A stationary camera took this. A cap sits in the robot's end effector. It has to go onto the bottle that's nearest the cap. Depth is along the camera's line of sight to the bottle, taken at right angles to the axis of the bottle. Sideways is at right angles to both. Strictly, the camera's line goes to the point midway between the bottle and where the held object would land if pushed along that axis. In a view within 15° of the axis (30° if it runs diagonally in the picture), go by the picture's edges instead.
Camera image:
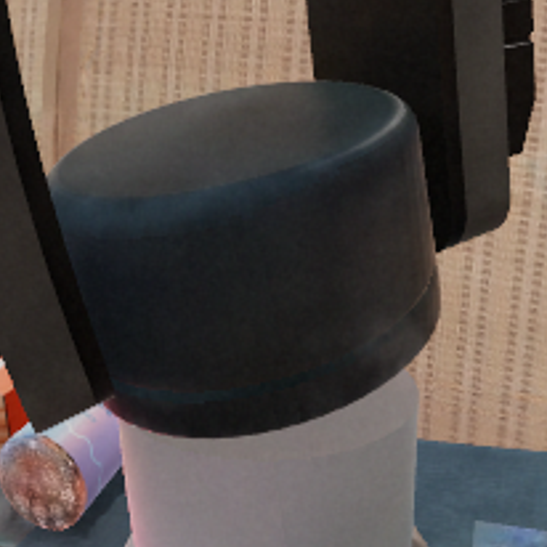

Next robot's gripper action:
Tilt the cap's back end 13 deg right and 10 deg away from the camera, pivoting on its bottom. Move the cap 1.5 mm towards the camera. Then slide it straight on.
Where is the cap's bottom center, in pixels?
(262, 325)
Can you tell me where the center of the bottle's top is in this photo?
(267, 384)
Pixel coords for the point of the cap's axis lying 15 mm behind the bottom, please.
(228, 160)
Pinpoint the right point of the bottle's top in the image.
(418, 384)
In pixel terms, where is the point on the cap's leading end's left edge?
(93, 357)
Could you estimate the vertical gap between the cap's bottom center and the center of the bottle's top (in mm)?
4.9 mm
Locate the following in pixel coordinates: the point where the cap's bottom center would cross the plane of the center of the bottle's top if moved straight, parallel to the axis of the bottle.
(262, 377)
